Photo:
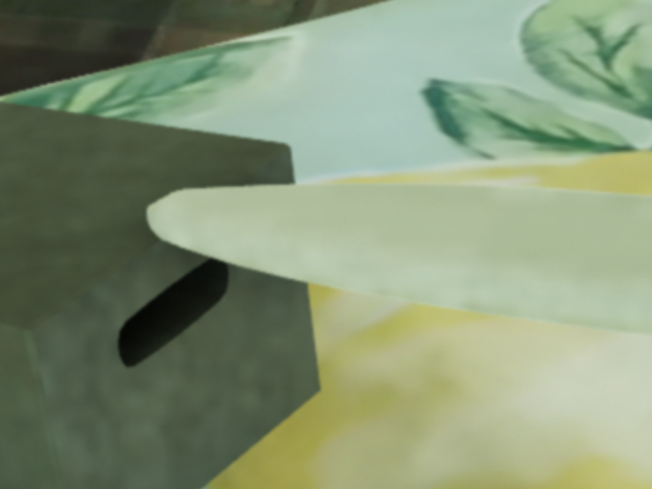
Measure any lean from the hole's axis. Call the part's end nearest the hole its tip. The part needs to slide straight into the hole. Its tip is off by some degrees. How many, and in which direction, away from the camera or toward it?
4 degrees, toward the camera.
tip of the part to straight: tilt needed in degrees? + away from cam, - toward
+4°
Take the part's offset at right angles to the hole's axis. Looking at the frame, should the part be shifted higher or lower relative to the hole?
Lower
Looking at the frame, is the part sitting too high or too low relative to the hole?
Too high
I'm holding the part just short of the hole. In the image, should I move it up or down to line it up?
down
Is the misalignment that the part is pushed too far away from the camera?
No
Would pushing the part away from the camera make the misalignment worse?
No
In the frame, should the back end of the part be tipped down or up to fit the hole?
down
